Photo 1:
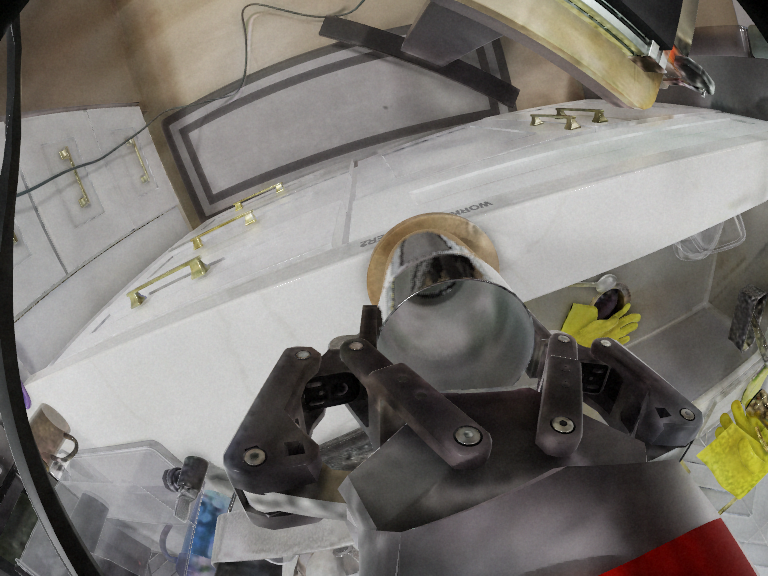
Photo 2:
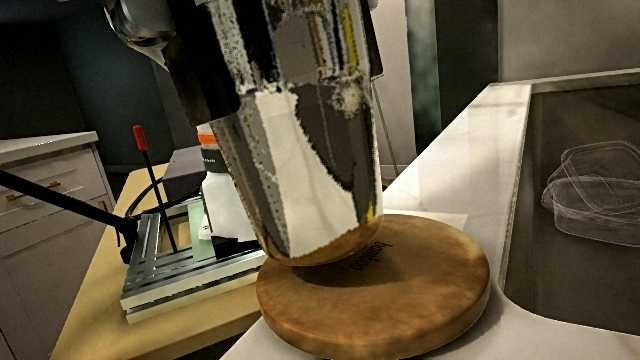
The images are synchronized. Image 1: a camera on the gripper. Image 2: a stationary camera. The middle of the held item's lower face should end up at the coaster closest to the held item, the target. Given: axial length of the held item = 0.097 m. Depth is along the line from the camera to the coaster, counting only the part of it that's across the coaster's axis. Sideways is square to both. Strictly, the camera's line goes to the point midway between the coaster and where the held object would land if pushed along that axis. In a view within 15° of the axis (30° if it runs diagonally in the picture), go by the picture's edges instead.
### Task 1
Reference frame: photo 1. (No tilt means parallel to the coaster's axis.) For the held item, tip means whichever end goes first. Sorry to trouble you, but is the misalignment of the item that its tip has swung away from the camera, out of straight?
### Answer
Yes
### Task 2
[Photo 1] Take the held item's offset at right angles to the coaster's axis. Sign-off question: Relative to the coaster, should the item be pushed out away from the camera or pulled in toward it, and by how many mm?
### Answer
Out away from the camera, 17.9 mm
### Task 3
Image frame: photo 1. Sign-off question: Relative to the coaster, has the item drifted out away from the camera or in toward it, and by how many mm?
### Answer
In toward the camera, 17.9 mm
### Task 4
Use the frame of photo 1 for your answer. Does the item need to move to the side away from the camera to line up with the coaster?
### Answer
Yes
